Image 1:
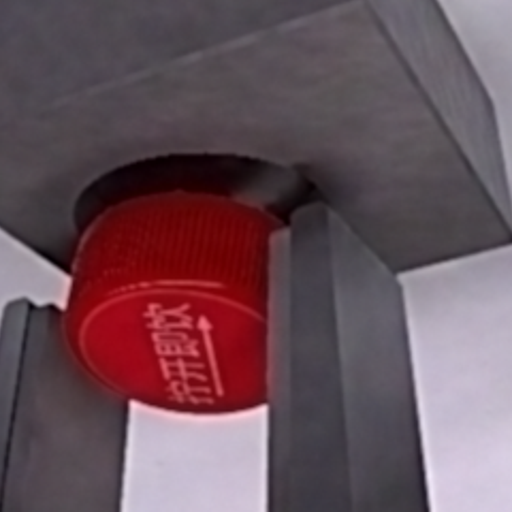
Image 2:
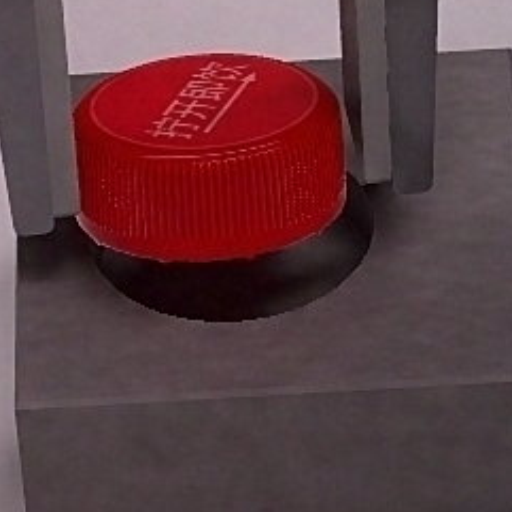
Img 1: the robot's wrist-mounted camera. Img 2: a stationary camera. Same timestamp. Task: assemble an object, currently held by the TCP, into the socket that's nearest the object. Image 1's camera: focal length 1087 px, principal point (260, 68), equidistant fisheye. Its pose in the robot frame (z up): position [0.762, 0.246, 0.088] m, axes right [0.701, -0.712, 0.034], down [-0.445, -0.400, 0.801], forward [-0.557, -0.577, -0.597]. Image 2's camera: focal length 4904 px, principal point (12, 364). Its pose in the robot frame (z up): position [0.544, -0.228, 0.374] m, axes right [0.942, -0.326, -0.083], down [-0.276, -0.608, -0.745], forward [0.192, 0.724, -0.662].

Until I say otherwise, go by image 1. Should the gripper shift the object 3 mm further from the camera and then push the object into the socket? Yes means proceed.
No. That move goes the wrong way. Tilt the object's tail end 7° to the right and 13° further from the camera, pivoting on its leading end. Shift the object 3 mm nearer to the camera. Then push it straight in.
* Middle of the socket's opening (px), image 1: (201, 221)
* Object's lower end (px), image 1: (198, 272)
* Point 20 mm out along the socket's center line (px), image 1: (203, 373)
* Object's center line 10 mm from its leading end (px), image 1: (188, 338)
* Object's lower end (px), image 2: (210, 205)
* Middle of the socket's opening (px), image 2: (231, 227)
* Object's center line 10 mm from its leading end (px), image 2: (205, 122)
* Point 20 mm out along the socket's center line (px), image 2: (221, 85)
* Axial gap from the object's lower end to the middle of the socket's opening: 5 mm
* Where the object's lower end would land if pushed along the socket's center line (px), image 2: (213, 243)
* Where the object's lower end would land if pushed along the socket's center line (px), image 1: (198, 233)
